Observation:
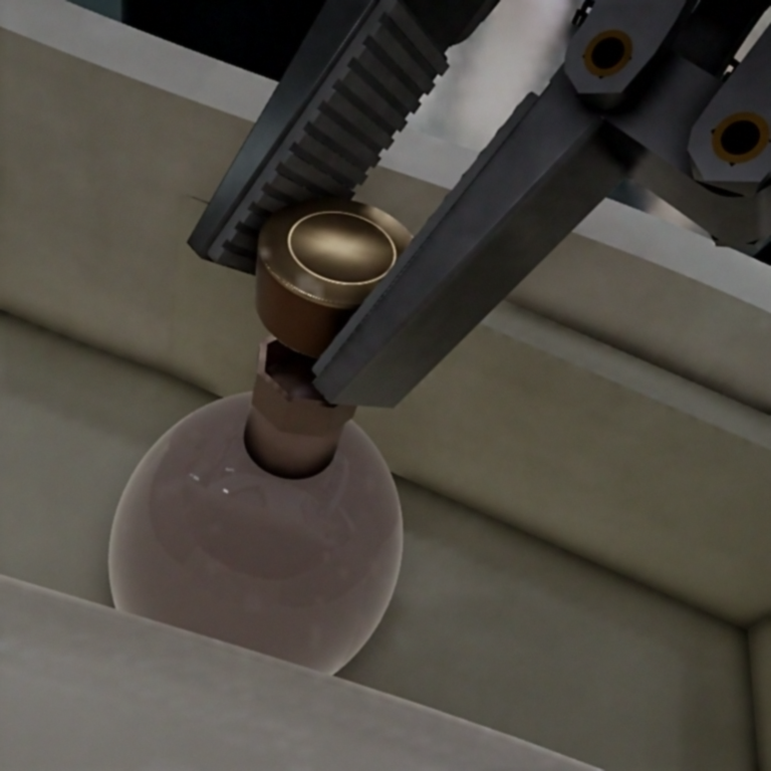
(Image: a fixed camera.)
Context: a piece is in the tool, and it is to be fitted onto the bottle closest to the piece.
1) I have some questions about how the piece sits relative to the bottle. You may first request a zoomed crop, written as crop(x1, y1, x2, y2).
crop(190, 230, 480, 520)
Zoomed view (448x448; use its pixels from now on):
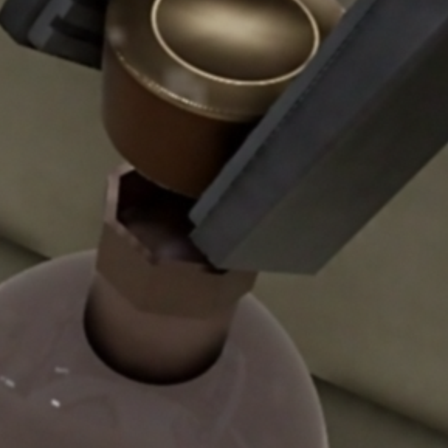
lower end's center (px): (218, 116)
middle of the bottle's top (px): (189, 208)
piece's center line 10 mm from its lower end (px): (230, 55)
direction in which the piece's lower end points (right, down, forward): [-0.20, 0.62, 0.76]
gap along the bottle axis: 18 mm
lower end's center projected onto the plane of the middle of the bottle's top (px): (190, 212)

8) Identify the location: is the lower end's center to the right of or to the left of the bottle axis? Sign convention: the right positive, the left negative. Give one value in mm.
0

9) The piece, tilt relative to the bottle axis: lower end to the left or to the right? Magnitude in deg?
right, 4°

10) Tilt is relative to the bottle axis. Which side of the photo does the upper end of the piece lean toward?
The left.

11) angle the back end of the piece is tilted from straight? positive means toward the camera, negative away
+4°

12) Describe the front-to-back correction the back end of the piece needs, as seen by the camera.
Leaning away from the camera

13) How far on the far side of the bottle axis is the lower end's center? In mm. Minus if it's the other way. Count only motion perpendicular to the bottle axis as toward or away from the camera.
-1

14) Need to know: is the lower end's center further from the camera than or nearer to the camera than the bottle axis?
nearer
